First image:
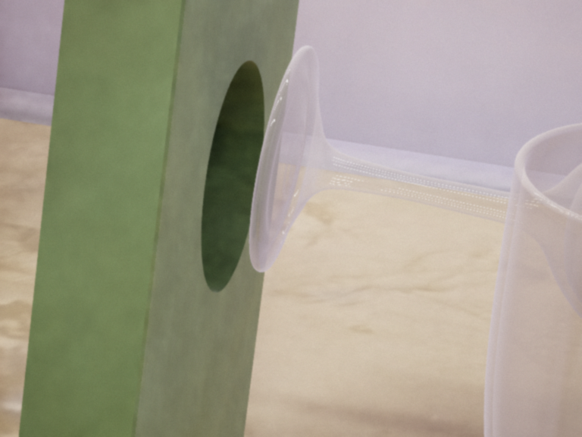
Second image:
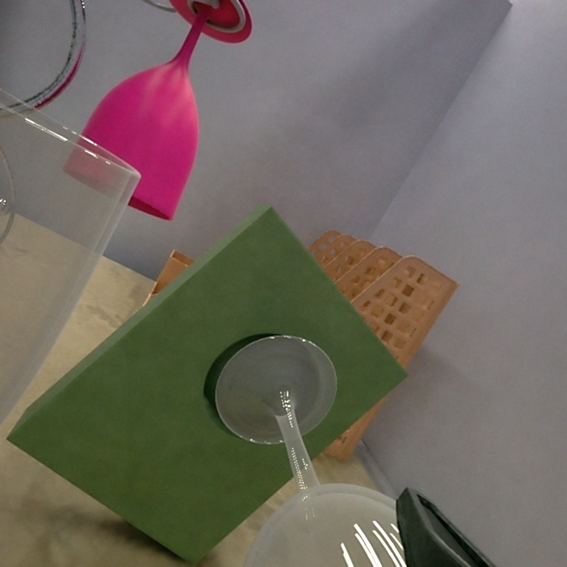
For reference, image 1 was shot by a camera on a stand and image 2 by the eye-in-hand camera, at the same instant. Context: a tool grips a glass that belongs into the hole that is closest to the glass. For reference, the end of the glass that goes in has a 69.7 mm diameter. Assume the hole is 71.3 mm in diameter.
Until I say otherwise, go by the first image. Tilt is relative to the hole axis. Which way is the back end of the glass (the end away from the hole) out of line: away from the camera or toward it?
Away from the camera
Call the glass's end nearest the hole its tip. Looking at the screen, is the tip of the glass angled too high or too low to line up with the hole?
Too high
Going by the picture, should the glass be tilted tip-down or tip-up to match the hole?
tip-down
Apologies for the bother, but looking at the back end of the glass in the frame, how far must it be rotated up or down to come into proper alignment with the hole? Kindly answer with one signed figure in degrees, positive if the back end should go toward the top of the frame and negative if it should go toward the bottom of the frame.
+4°
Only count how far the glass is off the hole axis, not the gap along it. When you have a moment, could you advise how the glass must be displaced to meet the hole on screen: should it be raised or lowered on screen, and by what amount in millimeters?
Lowered, 7.7 mm
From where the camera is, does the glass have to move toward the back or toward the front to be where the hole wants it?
back
